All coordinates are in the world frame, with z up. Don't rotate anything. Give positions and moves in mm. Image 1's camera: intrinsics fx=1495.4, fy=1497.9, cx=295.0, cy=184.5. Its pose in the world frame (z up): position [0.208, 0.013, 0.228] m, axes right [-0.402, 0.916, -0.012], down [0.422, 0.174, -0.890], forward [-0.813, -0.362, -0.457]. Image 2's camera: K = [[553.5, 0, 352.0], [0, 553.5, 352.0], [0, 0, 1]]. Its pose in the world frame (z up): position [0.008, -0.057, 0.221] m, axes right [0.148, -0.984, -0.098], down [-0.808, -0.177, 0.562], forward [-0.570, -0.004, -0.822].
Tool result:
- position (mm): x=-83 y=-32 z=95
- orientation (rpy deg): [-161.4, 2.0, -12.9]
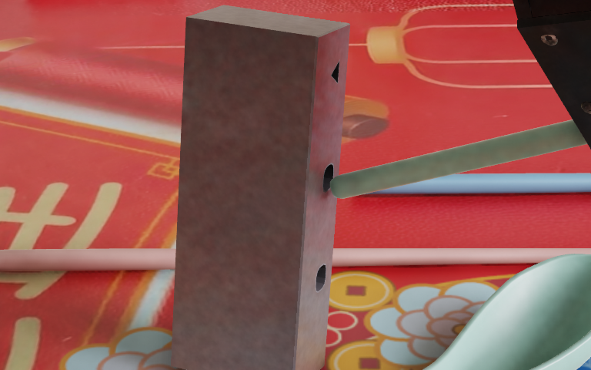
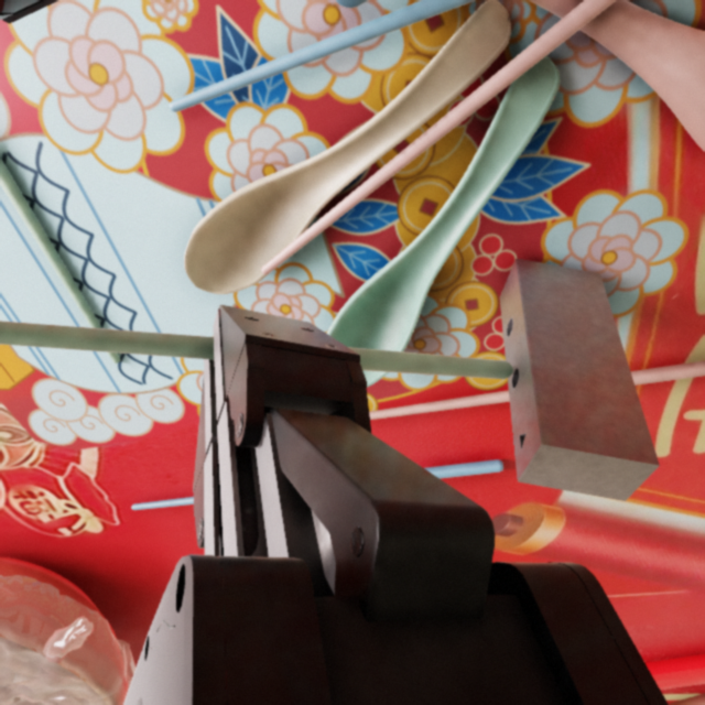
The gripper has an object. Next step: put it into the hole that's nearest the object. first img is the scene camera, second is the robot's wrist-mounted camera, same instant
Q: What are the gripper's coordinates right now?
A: x=-83 y=-32 z=95
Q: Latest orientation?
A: [-161.4, 2.0, -12.9]
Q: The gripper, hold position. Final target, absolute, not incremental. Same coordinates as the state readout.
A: x=-83 y=-32 z=95
